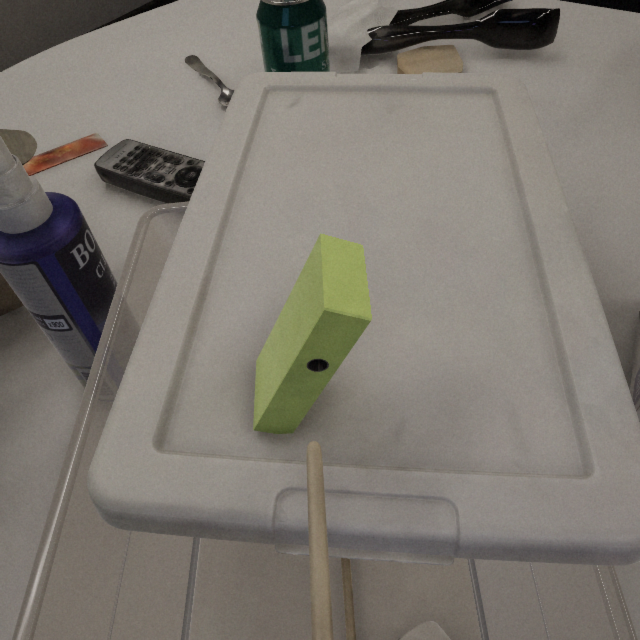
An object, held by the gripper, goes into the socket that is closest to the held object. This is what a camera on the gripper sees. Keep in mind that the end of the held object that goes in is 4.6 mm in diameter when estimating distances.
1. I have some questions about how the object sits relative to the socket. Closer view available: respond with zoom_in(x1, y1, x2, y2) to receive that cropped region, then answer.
zoom_in(200, 350, 430, 580)
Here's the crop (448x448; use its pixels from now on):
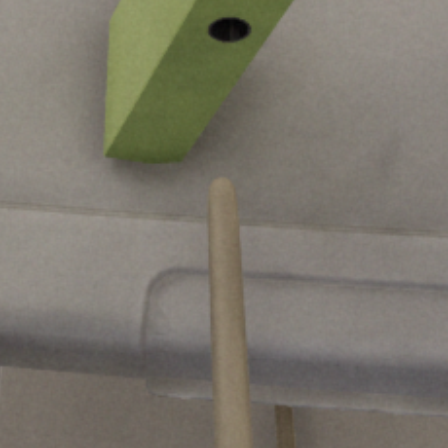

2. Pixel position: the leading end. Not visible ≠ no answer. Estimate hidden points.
(221, 184)

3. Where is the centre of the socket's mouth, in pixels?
(229, 29)

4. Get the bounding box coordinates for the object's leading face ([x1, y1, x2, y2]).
[207, 175, 235, 193]

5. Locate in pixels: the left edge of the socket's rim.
(210, 30)

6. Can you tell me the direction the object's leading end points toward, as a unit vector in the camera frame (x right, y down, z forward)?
[-0.04, -0.62, 0.78]

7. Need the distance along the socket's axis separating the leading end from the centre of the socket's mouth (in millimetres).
28.2 mm

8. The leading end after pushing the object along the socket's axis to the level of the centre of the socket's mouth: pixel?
(217, 30)

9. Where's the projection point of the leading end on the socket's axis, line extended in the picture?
(235, 184)

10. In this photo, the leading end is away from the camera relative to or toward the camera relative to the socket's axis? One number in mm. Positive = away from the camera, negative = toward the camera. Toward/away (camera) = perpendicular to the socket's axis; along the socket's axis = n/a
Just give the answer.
-0.1

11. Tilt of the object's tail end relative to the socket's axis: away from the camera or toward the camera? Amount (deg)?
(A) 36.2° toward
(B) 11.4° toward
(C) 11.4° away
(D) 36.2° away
B

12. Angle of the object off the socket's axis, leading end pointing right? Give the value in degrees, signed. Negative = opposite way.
-0.8

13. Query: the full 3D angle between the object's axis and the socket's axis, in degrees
11.4°
